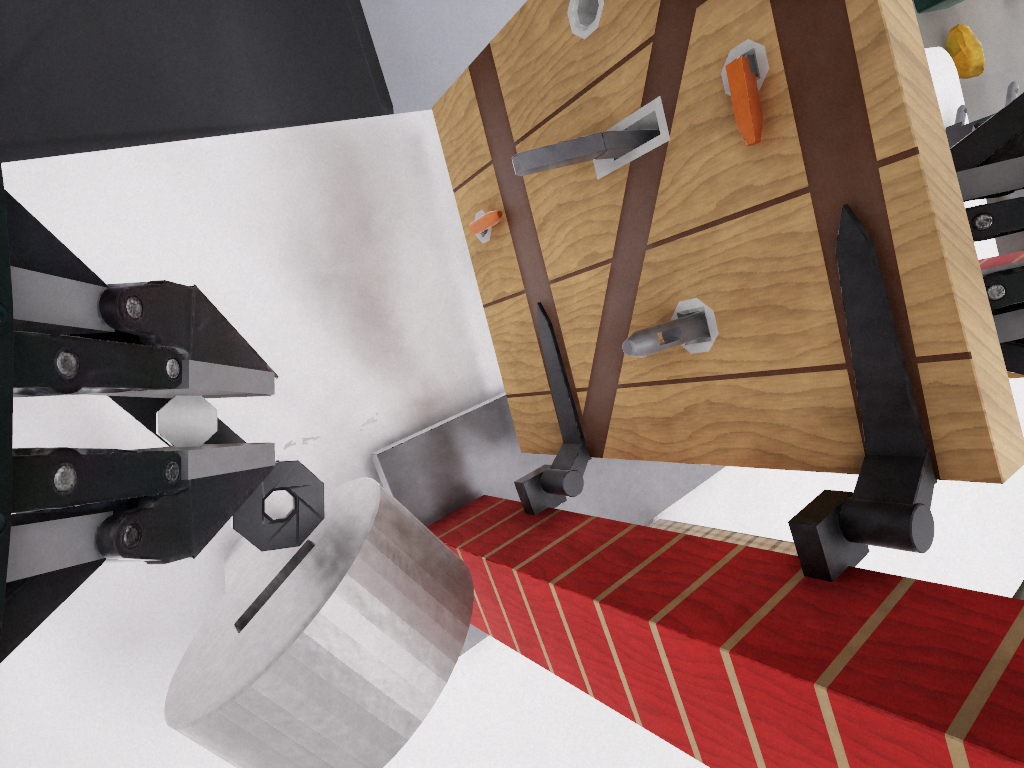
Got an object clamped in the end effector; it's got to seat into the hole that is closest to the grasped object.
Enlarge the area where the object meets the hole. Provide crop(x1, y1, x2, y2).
crop(90, 340, 420, 670)
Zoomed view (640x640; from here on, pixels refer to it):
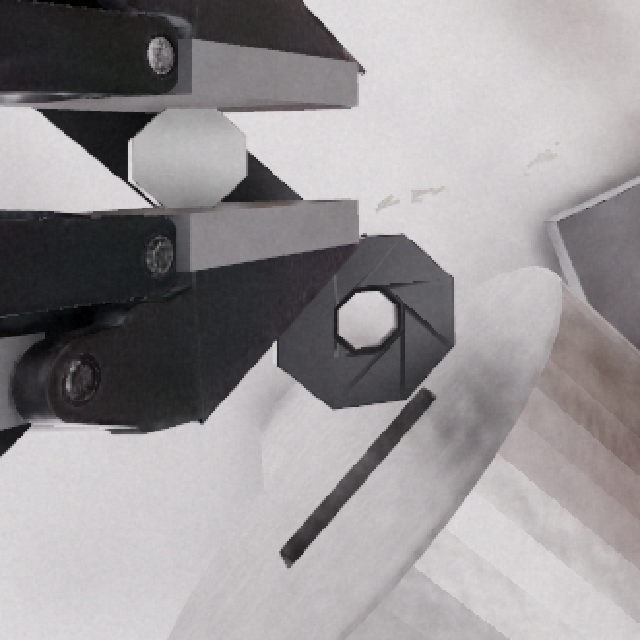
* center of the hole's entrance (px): [359, 472]
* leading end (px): [427, 370]
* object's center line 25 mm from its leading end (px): [306, 268]
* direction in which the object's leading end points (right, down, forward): [0.62, 0.71, 0.33]
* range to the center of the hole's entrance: 20.3 cm
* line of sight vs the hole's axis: 73°
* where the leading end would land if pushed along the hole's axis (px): [444, 384]
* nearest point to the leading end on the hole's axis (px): [342, 459]

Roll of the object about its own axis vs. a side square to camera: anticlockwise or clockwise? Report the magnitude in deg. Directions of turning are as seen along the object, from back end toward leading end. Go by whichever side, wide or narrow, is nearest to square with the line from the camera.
3° anticlockwise

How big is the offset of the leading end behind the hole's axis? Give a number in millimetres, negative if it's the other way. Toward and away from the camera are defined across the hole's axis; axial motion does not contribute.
-3.3

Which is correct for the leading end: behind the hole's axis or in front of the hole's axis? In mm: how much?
3.3 mm in front
